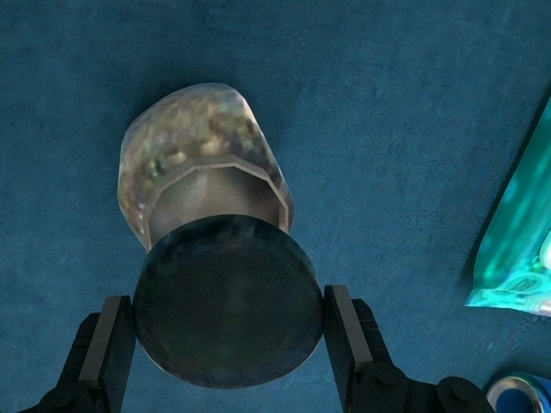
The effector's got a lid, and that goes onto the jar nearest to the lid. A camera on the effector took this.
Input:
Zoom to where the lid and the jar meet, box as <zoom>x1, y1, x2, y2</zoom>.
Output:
<zoom>60, 103, 370, 413</zoom>
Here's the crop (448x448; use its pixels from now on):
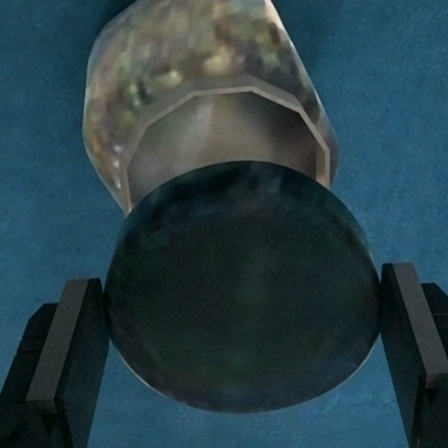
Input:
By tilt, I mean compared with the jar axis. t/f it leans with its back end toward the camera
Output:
false
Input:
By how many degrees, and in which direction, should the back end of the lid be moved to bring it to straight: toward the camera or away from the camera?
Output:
2°, toward the camera
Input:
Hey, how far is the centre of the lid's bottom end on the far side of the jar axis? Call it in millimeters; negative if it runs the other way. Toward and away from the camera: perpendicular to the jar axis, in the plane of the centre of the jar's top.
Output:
+8.8
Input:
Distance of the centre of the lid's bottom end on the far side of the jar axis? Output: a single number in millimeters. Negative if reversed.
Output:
+8.8
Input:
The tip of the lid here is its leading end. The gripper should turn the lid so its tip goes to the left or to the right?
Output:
So the tip goes to the left.
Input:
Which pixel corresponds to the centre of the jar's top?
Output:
(228, 186)
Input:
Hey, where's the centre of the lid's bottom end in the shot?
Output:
(247, 277)
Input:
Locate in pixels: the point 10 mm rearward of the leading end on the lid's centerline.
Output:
(247, 304)
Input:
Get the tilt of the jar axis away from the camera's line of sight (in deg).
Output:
29°
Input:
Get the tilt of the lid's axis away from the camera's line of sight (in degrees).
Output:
39°
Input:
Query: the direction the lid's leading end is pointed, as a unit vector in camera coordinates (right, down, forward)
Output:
[-0.10, -0.48, 0.87]
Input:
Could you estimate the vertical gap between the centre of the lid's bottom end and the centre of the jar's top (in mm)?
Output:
32.4 mm
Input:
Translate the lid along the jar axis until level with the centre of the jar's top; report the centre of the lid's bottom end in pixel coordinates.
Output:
(231, 213)
